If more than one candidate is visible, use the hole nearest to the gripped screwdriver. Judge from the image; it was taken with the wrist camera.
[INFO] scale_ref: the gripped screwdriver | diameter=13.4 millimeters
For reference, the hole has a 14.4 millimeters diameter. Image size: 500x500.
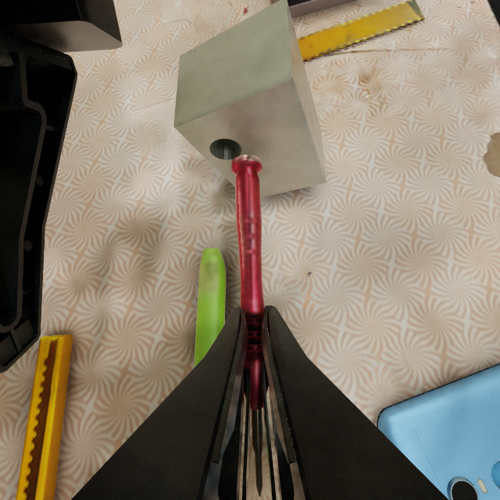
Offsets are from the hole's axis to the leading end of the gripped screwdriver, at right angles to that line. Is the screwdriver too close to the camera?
Yes.

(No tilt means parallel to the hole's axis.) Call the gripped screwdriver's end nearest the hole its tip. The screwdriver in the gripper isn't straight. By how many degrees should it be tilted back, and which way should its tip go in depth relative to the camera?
2.7°, tip away from the camera

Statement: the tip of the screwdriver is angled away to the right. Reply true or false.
false

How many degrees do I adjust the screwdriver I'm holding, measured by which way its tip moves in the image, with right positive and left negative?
1.5°

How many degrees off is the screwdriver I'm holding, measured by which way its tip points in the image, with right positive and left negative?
-1.5°

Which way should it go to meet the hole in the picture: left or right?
Left

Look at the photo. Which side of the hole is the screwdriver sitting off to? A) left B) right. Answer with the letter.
B
